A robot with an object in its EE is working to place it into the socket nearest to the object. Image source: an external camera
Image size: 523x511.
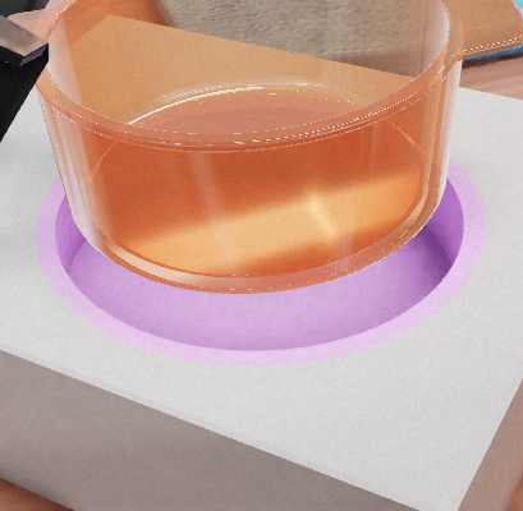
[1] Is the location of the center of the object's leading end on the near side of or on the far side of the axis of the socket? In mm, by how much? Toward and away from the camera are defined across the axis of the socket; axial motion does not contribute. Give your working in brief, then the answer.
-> Lower end at (253, 181), socket at (254, 213)
Gap along the axis ≈ 1.6 mm
Pushed straight in, it lands at (253, 186)
Its miss has a component of 26.2 px to the far side
Scale that way ≈ 2.69 px/mm
Offset = 26.2 / 2.69 = 9.7 mm
Final answer: 9.7 mm to the far side
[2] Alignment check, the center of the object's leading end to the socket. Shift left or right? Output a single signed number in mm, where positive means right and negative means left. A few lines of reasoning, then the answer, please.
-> Lower end at (253, 181), socket at (254, 213)
Gap along the axis ≈ 1.6 mm
Pushed straight in, it lands at (253, 186)
Its miss has a component of 0.8 px left
Scale that way ≈ 4.62 px/mm
Offset = 0.8 / 4.62 = 0.2 mm
Final answer: 0.2
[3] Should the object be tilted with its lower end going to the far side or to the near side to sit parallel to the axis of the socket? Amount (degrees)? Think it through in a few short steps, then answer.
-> If it were straight, the object would be seen about 55° from end-on
It's seen about 56° from end-on
Its top leans 56 - 55 = 1° to the far side, so its lower end points to the near side
Final answer: 1° to the far side
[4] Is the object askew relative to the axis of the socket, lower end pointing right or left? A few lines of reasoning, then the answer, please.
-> Lower end at (253, 181)
30 mm back along its center line: (244, 60)
If it were straight, that would be at (250, 60)
The difference has a component of 5.6 px left
At about 4.92 px/mm, that's 5.6 / 4.92 = 1.1 mm
Its top leans asin(1.1 / 30) = 2° that way, so its lower end points right
Final answer: Right
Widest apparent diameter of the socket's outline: 408 px
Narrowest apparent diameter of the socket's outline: 243 px
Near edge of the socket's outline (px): (258, 350)
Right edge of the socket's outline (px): (461, 207)
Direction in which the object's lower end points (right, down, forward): [0.13, 0.79, 0.61]
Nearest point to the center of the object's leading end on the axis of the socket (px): (254, 207)
